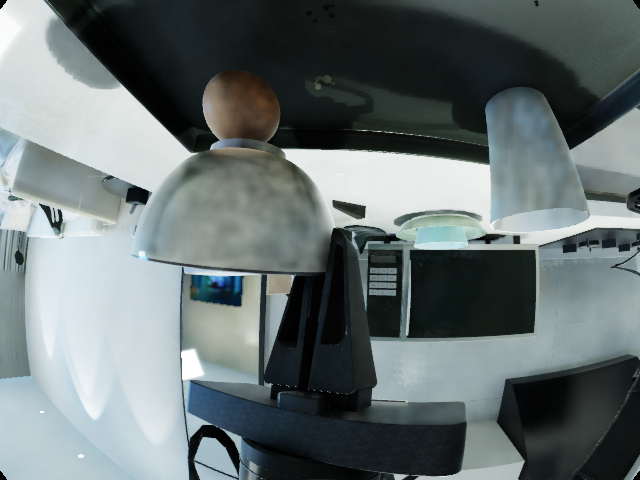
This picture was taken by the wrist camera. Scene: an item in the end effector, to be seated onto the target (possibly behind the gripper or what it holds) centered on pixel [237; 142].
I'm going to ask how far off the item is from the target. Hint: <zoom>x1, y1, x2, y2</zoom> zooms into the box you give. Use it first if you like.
<zoom>180, 100, 370, 290</zoom>
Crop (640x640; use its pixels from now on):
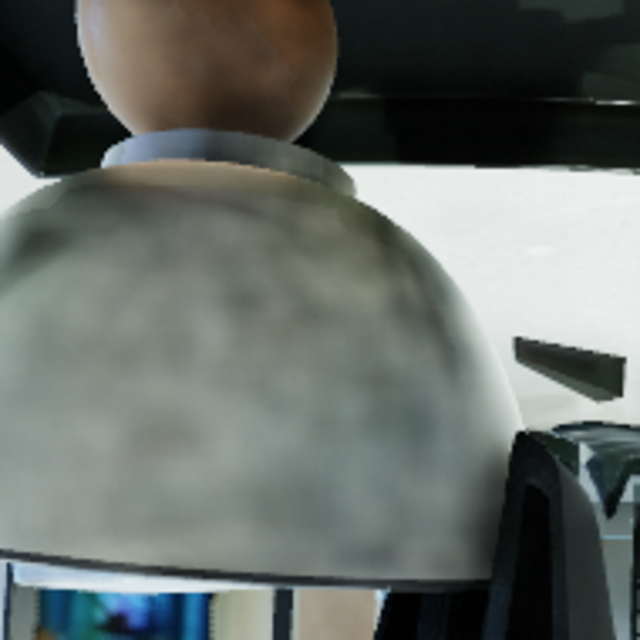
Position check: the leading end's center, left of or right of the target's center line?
right
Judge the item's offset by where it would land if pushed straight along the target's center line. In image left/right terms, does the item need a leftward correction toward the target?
Yes
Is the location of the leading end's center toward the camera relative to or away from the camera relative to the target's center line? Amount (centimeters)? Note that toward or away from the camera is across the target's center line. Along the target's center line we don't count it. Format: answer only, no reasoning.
0.7 cm away
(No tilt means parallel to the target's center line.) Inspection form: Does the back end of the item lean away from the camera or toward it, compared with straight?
The back end leans 6.1° away from the camera.
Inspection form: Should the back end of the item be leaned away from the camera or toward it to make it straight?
The back end should be leaned 6.1° toward the camera.
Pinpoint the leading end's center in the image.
[229, 180]
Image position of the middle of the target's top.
[194, 143]
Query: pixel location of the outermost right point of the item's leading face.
[354, 198]
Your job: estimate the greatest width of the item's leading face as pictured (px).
257
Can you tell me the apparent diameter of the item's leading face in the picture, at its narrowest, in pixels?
87
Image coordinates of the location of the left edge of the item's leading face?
[102, 165]
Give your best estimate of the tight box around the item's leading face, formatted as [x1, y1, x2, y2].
[102, 129, 357, 220]
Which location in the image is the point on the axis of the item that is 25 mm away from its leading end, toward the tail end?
[210, 319]
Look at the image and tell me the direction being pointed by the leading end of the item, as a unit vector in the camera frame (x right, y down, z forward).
[0.08, -1.00, 0.05]
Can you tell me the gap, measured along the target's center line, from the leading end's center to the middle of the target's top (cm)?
0.3
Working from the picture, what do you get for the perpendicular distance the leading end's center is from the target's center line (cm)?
1.0
